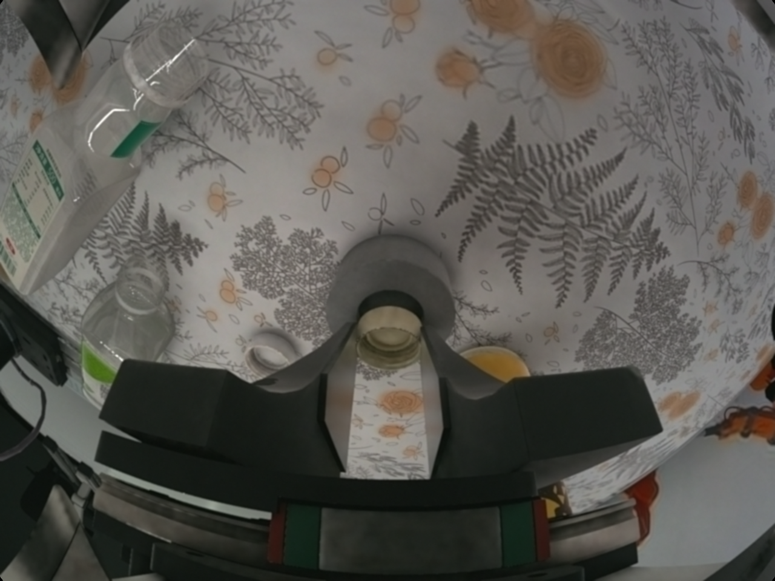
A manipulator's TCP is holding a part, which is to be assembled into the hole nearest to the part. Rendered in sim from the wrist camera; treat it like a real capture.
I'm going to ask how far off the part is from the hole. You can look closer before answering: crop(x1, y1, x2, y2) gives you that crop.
crop(330, 250, 460, 380)
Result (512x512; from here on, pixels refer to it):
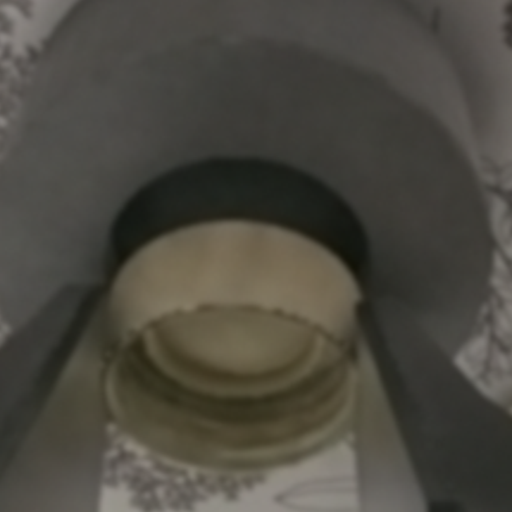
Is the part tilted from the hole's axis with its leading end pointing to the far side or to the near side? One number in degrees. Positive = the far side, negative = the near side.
-8.3
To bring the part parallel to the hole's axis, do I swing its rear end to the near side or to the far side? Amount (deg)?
near side, 8.3°
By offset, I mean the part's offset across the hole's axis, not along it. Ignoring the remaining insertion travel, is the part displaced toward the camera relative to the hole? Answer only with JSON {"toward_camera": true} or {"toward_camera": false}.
{"toward_camera": false}
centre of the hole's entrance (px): [237, 271]
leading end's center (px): [235, 312]
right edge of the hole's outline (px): [371, 277]
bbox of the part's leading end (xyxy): [109, 219, 361, 392]
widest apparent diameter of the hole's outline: 269 px
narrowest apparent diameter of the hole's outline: 215 px
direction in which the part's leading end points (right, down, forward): [0.03, -0.64, 0.76]
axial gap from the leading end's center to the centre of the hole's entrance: 4 mm
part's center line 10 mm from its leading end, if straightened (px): [232, 366]
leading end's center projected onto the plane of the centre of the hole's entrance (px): [236, 290]
